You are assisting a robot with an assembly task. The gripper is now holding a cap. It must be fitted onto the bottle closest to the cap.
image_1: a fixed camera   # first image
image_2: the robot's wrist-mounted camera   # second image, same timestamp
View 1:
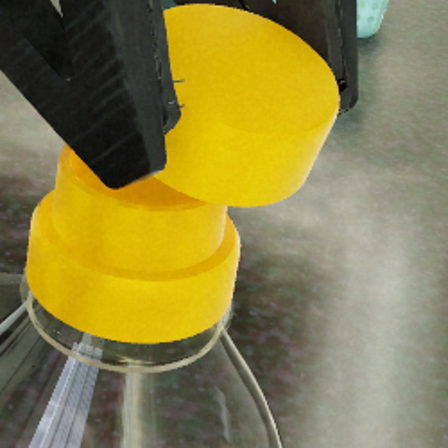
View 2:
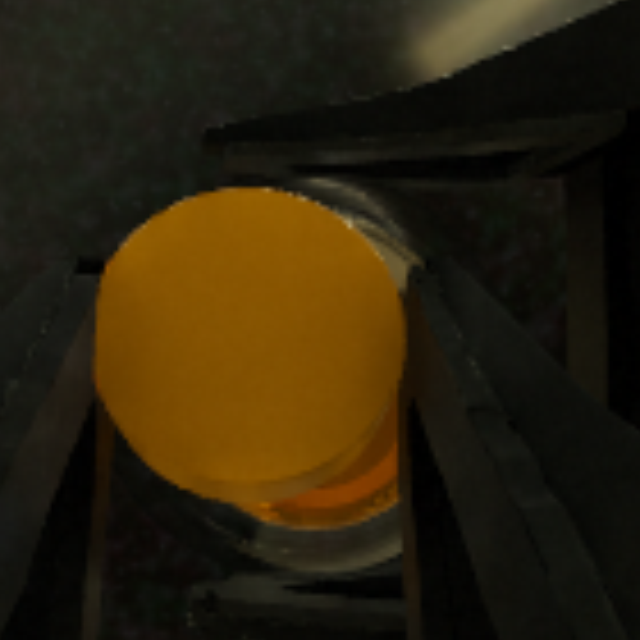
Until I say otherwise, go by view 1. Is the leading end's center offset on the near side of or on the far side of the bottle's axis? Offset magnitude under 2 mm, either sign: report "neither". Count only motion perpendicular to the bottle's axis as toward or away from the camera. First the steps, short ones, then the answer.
Leading end at (211, 134), bottle at (145, 162)
Gap along the axis ≈ 5.4 mm
Pushed straight on, it lands at (206, 166)
Its miss has a component of 4.9 px to the far side
Scale that way ≈ 3.39 px/mm
Offset = 4.9 / 3.39 = 1.4 mm
Answer: neither

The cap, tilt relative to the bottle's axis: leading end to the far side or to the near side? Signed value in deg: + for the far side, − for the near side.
11

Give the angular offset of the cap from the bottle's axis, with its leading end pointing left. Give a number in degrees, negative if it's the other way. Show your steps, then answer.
Leading end at (211, 134)
10 mm back along its center line: (234, 79)
If it were straight, that would be at (223, 69)
The difference has a component of 11.9 px right
At about 7.4 px/mm, that's 11.9 / 7.4 = 1.6 mm
Its back end leans asin(1.6 / 10) = 9° that way, so its leading end points left
Answer: 9

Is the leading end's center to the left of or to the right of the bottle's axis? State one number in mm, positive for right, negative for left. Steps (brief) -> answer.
Leading end at (211, 134), bottle at (145, 162)
Gap along the axis ≈ 5.4 mm
Pushed straight on, it lands at (206, 166)
Its miss has a component of 60.3 px right
Scale that way ≈ 6.97 px/mm
Offset = 60.3 / 6.97 = 8.7 mm
Answer: 8.7
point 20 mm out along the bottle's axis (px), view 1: (164, 33)
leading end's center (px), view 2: (248, 361)
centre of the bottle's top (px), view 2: (319, 406)
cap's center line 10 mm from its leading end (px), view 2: (247, 336)
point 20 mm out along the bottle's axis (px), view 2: (327, 421)
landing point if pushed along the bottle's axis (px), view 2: (250, 360)

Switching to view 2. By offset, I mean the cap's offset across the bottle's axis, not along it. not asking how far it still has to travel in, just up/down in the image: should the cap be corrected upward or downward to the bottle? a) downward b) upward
a
